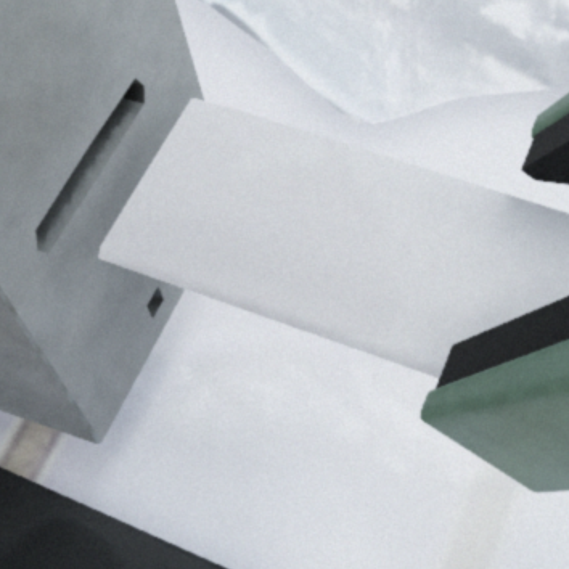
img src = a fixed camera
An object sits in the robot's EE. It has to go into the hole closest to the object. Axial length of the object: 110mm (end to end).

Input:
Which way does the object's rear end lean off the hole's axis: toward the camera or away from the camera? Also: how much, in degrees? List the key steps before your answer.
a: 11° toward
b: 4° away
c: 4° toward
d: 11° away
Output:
If it were straight, the object would be seen about 63° from end-on
It's seen about 67° from end-on
Its rear end leans 67 - 63 = 4° away from the camera, so its leading end points toward the camera
So: b
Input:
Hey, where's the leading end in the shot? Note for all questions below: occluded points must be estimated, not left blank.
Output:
[149, 174]
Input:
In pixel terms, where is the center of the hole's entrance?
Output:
[93, 162]
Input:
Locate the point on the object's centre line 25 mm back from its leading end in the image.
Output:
[285, 219]
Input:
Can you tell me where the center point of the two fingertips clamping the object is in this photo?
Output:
[541, 290]
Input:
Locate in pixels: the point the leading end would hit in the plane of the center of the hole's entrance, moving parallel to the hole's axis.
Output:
[92, 159]
